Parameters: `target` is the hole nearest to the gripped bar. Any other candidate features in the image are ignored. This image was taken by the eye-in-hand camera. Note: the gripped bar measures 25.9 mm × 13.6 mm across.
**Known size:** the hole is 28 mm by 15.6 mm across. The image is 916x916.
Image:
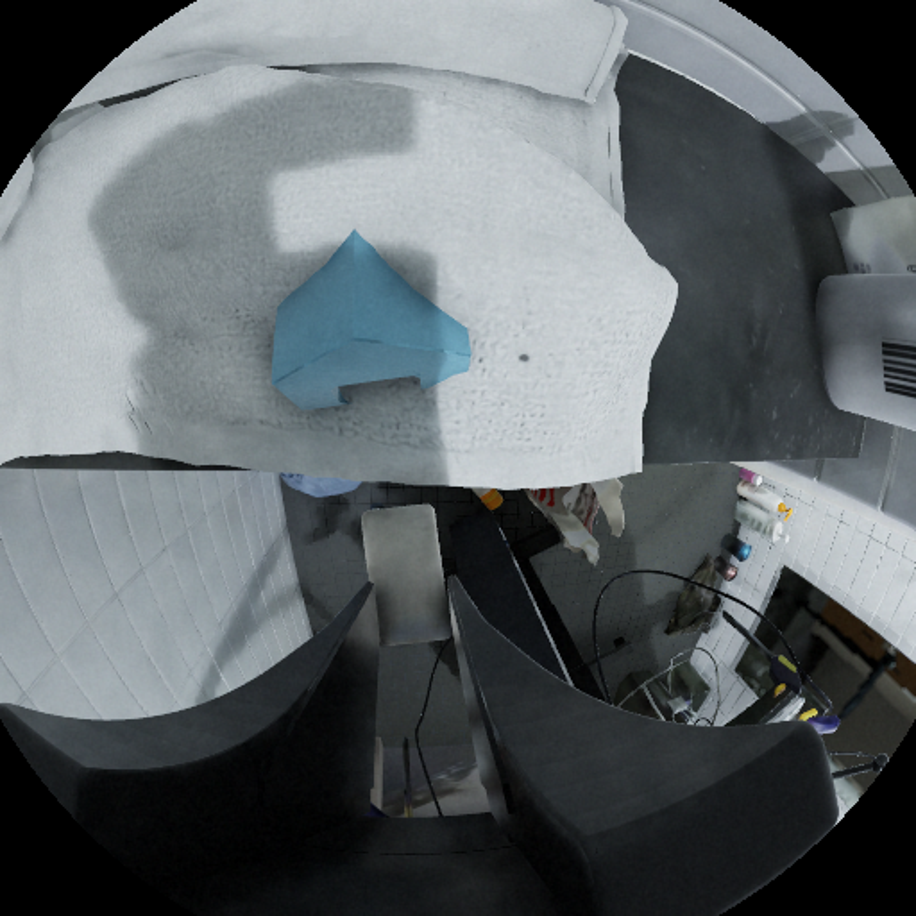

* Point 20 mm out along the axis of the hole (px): (382, 452)

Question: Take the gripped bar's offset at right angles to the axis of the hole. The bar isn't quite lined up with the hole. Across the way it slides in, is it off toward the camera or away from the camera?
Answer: away
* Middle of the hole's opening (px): (377, 390)

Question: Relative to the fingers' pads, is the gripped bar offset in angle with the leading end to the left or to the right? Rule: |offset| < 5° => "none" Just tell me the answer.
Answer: none

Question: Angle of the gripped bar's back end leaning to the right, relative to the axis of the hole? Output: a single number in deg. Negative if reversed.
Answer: 1
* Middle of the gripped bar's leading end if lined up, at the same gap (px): (387, 504)
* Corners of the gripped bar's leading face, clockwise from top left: (360, 510), (431, 501), (432, 505), (367, 513)

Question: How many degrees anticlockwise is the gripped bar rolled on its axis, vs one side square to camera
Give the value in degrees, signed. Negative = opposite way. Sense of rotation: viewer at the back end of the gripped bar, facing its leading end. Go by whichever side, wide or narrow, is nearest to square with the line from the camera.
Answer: 6

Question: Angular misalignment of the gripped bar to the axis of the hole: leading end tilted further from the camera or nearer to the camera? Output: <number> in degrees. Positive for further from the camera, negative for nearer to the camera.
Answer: 3
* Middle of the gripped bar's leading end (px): (397, 508)
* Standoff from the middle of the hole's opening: 36 mm
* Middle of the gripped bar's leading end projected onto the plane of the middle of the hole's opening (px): (388, 411)

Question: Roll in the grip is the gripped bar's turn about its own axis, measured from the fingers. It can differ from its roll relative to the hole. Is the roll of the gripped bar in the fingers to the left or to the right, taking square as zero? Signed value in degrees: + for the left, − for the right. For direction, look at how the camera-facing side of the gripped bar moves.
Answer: 0
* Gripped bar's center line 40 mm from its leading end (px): (413, 619)
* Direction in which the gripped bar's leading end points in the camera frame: [-0.15, -0.96, 0.22]
